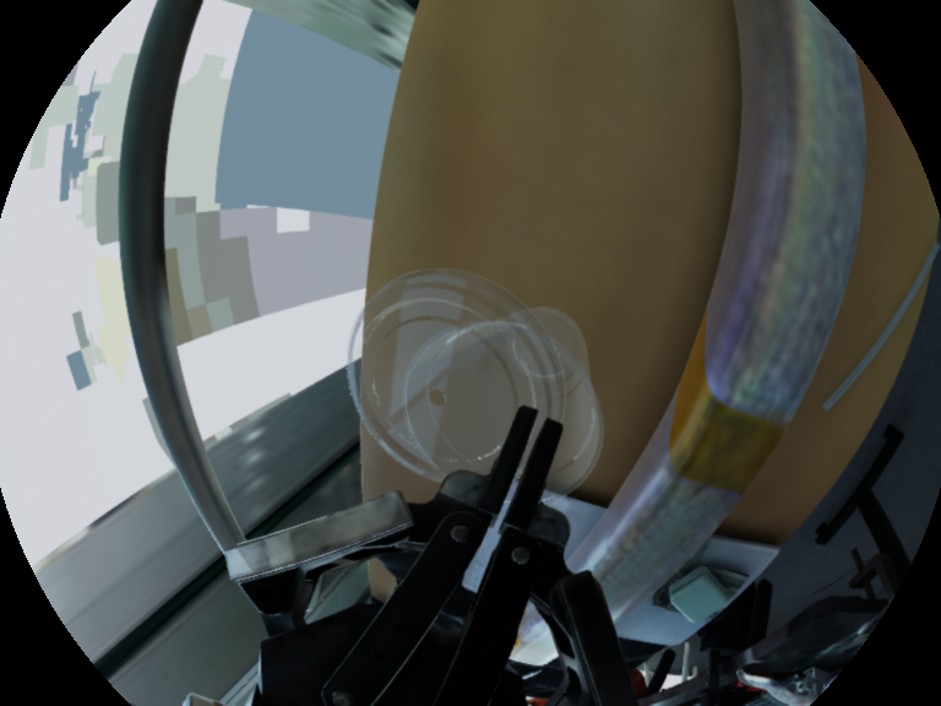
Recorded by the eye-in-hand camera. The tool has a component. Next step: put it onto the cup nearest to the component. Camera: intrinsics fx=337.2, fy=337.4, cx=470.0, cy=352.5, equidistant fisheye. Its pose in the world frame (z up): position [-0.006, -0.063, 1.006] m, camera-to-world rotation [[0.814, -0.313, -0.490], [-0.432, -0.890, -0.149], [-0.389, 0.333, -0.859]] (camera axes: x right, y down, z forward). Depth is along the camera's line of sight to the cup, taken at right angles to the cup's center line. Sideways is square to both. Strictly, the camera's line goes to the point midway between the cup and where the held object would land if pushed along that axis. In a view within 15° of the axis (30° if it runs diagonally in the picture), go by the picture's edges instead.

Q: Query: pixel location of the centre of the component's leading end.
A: (445, 388)
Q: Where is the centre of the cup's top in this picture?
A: (493, 428)
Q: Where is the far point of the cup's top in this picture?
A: (443, 479)
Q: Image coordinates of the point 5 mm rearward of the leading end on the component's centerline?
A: (440, 394)
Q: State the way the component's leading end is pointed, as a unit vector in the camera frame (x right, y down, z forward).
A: [0.36, -0.33, 0.87]
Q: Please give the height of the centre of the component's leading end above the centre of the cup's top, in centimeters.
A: 0.51 cm
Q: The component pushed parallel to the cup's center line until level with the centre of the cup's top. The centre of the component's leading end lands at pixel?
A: (451, 383)
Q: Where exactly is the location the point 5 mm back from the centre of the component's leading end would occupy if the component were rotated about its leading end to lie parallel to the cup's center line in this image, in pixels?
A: (439, 394)
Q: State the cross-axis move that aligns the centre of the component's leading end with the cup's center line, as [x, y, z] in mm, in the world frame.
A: [8.9, -24.0, 0.0]
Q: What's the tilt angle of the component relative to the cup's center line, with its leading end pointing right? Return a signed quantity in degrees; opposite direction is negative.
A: -1.2
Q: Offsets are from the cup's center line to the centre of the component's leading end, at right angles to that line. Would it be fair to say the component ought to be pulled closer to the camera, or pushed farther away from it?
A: pushed
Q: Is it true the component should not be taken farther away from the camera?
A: No
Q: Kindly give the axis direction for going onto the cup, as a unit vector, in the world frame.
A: [0.00, 0.00, -1.00]
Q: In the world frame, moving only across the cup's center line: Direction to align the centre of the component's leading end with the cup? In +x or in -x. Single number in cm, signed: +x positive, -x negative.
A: 0.89
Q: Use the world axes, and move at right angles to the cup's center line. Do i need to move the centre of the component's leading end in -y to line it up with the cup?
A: yes
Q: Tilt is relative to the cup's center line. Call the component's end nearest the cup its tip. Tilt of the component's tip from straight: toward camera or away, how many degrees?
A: Away, 1.6°
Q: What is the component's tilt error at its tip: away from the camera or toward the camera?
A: The tip is off by 1.6° away from the camera.
